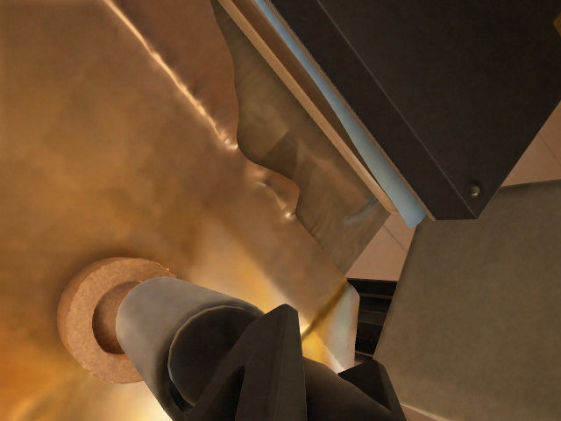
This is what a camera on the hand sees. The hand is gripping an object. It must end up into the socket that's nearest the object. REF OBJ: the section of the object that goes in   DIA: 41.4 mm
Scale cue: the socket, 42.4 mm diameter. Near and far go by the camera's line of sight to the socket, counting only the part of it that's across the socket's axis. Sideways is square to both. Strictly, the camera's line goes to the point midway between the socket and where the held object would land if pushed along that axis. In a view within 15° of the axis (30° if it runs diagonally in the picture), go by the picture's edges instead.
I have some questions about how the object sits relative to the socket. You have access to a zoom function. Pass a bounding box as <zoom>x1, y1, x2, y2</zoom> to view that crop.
<zoom>10, 151, 280, 421</zoom>
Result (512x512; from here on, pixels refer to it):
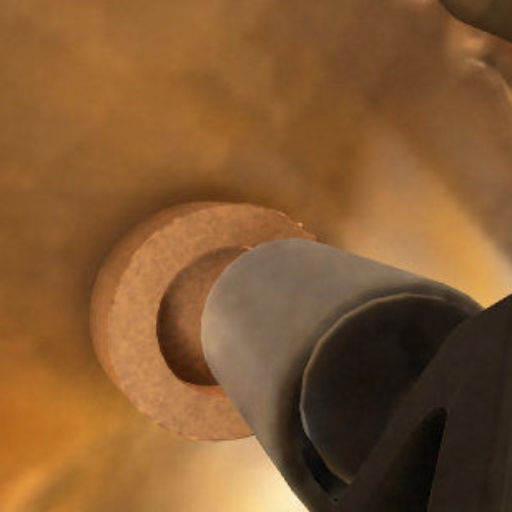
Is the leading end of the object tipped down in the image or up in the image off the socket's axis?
Up
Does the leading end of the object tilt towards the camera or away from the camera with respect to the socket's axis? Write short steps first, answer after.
Leading end at (287, 322)
50 mm back along its center line: (339, 364)
If it were straight, that would be at (360, 349)
The difference has a component of 13.6 px towards the camera
At about 4.64 px/mm, that's 13.6 / 4.64 = 2.9 mm
Its rear end leans asin(2.9 / 50) = 3° that way, so its leading end points away from the camera
Answer: Away
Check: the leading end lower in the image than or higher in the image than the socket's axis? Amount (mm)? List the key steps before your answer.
Leading end at (287, 322), socket at (233, 320)
Gap along the axis ≈ 49.8 mm
Pushed straight in, it lands at (235, 303)
Its miss has a component of 16.8 px up in the image
Scale that way ≈ 3.65 px/mm
Offset = 16.8 / 3.65 = 4.6 mm
Answer: 4.6 mm higher
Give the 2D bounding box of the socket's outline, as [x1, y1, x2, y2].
[156, 245, 304, 396]
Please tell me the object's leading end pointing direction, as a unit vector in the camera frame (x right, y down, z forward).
[-0.41, 0.02, 0.91]
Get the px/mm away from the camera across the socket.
3.4
